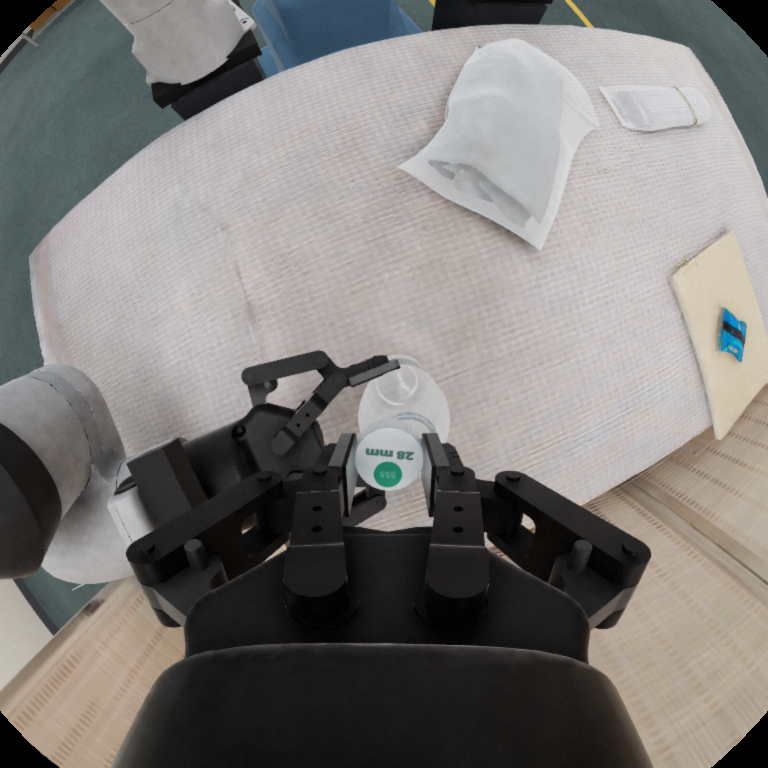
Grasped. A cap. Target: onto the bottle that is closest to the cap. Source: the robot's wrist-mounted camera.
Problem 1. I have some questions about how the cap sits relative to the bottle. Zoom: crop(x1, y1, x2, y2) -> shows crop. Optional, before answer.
crop(310, 310, 490, 490)
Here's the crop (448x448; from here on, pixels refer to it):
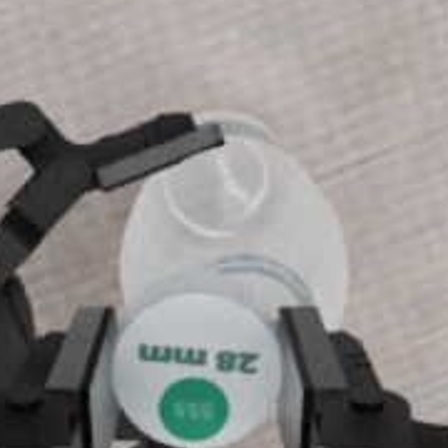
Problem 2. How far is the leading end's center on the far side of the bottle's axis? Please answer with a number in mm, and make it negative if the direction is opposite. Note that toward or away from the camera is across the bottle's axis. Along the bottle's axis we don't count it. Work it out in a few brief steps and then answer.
Leading end at (197, 348), bottle at (247, 354)
Gap along the axis ≈ 4.2 mm
Pushed straight on, it lands at (197, 341)
Its miss has a component of 16.7 px toward the camera
Scale that way ≈ 4.87 px/mm
Offset = 16.7 / 4.87 = 3.4 mm
Answer: -3.4
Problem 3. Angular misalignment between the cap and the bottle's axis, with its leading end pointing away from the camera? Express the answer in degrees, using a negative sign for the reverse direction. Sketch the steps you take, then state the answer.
If it were straight, the cap would be seen about 19° from end-on
It's seen about 19° from end-on
Its tail end leans 19 - 19 = 0°
Answer: 0
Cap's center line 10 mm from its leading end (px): (197, 366)
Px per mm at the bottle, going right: 5.2
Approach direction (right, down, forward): [0.02, -0.14, 0.99]
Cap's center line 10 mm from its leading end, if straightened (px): (197, 367)
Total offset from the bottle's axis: 10.1 mm
